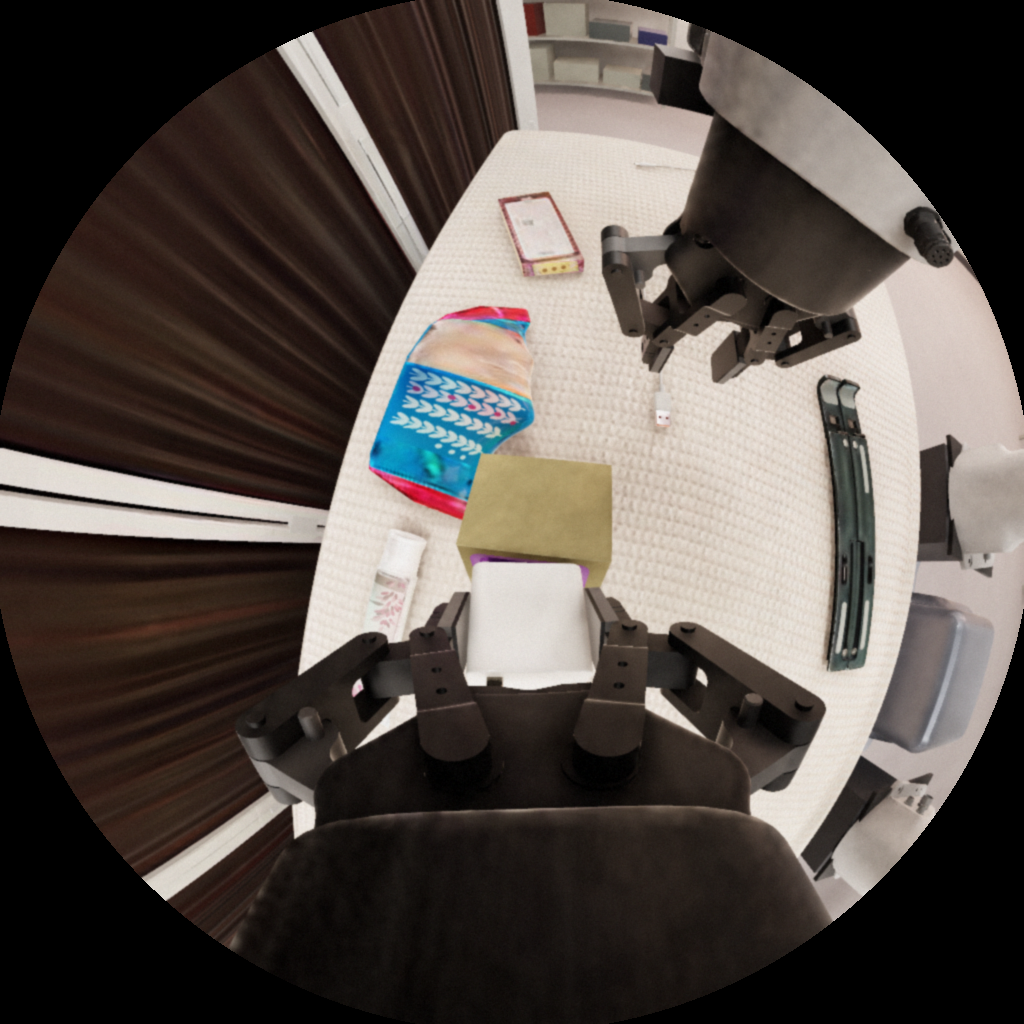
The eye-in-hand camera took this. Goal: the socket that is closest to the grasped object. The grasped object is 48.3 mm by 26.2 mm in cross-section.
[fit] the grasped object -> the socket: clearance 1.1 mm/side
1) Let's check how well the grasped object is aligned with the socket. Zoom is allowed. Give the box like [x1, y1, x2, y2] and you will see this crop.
[380, 500, 630, 750]
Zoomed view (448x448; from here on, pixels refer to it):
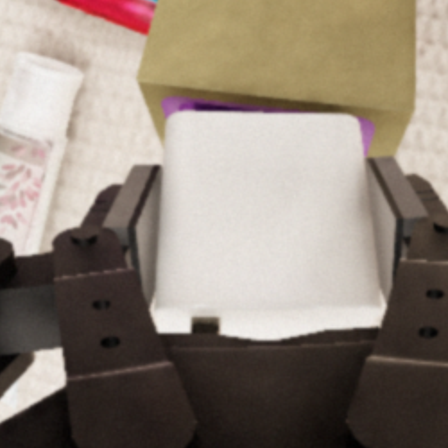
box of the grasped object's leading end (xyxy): [165, 108, 363, 165]

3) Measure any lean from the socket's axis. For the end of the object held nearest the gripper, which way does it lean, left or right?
right
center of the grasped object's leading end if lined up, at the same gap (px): (262, 166)
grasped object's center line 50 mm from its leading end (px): (266, 329)
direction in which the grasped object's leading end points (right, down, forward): [0.00, -0.74, 0.68]
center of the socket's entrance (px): (267, 132)
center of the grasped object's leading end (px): (261, 140)
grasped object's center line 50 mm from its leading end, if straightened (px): (230, 332)

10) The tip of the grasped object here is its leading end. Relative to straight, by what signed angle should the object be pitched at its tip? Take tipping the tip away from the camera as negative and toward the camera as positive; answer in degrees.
+9°

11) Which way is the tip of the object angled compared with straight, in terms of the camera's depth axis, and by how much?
Away from the camera, 9°

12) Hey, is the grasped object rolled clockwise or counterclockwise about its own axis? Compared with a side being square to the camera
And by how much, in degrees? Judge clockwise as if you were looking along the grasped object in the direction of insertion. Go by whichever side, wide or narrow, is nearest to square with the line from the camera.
clockwise, 6 degrees
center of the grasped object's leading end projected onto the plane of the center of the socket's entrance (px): (266, 103)

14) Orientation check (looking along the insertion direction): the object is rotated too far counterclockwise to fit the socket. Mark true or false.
False

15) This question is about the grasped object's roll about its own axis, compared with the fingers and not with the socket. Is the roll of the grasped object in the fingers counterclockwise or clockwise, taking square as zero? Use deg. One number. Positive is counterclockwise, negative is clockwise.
-6

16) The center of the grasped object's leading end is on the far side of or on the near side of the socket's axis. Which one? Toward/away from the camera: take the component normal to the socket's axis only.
near side

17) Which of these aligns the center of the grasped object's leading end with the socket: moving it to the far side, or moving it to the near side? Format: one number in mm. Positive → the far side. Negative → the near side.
18.7
